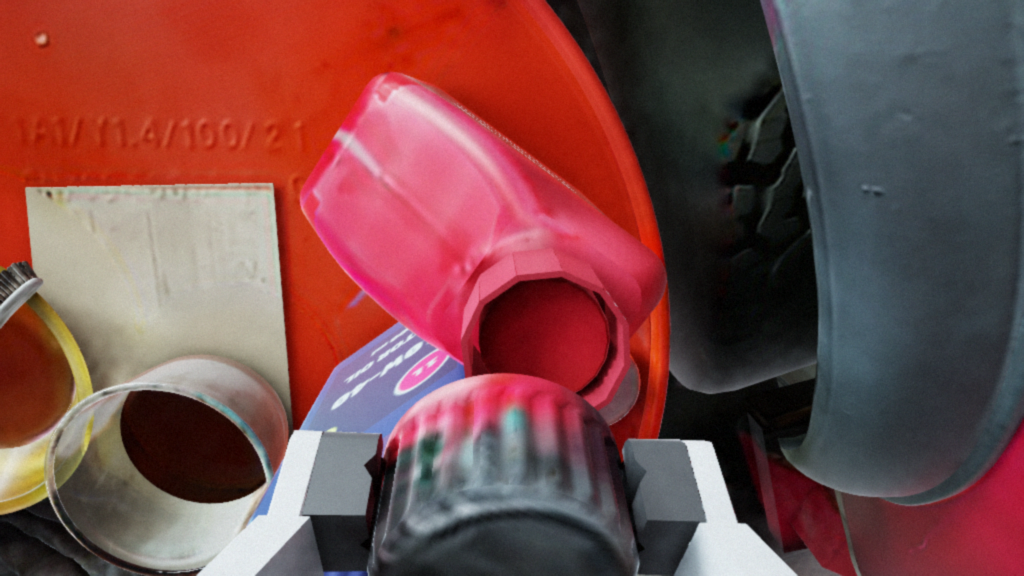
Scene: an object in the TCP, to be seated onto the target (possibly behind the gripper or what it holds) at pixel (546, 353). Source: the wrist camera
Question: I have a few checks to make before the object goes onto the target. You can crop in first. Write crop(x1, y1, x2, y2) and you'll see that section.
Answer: crop(390, 96, 870, 576)
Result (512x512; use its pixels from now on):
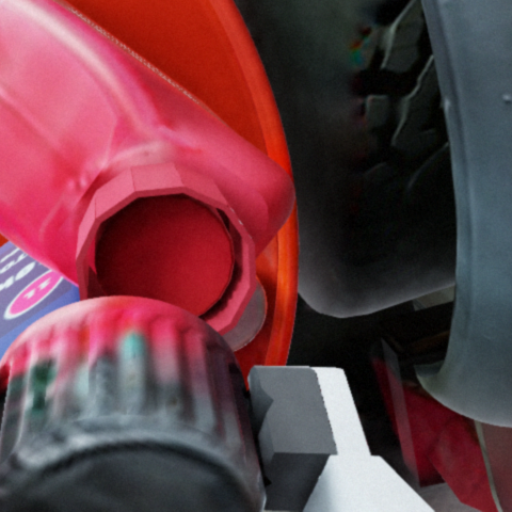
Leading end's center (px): x=119, y=402
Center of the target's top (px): x=166, y=274
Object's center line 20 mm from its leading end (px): x=121, y=494
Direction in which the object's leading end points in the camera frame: [-0.03, -0.42, 0.90]
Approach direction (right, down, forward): [-0.04, -0.28, 0.96]
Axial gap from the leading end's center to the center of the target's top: 27.1 mm
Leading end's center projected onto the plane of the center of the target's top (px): x=115, y=333
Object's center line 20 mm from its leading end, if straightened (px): x=122, y=477

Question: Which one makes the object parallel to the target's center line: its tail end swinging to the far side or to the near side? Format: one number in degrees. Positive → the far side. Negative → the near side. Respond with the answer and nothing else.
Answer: -9.0

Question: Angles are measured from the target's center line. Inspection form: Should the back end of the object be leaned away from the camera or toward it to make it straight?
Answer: The back end should be leaned 9.0° toward the camera.

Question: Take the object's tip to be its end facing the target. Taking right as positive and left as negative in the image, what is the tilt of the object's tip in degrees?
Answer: 1.7°

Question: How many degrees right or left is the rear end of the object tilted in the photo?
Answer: 1.7° left.

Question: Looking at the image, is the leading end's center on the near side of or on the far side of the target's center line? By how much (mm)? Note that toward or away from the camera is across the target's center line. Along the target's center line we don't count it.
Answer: Far side, 11.7 mm

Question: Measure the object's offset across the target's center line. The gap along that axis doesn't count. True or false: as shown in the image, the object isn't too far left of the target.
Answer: False
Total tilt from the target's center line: 9.1°
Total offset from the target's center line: 17.0 mm
